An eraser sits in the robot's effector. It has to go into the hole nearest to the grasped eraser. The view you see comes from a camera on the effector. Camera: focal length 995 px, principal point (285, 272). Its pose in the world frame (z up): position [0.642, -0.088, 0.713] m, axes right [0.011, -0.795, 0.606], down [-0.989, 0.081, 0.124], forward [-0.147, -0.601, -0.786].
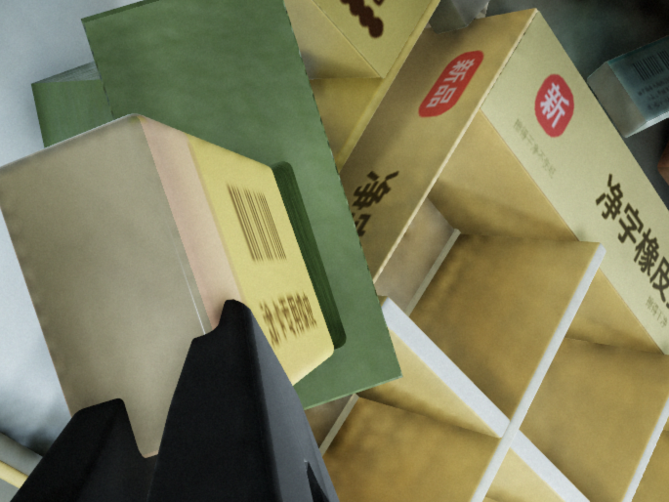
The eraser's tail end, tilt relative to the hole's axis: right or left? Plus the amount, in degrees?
15.4 deg left
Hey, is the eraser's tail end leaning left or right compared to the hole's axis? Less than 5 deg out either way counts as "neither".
Left
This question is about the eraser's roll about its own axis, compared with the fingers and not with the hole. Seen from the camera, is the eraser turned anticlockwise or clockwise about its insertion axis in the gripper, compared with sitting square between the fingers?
Anticlockwise
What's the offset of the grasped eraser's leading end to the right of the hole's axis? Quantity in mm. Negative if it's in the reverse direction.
-2.6
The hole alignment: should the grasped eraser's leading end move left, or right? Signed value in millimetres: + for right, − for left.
2.6
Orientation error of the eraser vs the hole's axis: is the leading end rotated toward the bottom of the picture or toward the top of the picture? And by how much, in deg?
1.0 deg up
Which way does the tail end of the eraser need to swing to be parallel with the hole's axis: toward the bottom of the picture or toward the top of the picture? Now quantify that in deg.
1.0 deg up
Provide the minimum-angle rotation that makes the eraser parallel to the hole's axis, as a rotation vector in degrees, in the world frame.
[15, 0, -2]
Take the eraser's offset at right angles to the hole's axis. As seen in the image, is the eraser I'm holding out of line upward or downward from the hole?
downward
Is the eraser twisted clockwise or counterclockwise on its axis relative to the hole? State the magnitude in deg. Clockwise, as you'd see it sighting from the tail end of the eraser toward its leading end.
1.8 deg counterclockwise
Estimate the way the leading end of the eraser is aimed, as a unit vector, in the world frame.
[-0.12, -0.74, -0.66]
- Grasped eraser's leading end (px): (254, 275)
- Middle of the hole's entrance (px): (264, 269)
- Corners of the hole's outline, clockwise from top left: (179, 193), (289, 158), (348, 344), (240, 380)
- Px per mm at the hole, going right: 6.7
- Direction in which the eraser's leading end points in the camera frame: [0.18, -0.03, 0.98]
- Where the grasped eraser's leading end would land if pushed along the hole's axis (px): (247, 274)
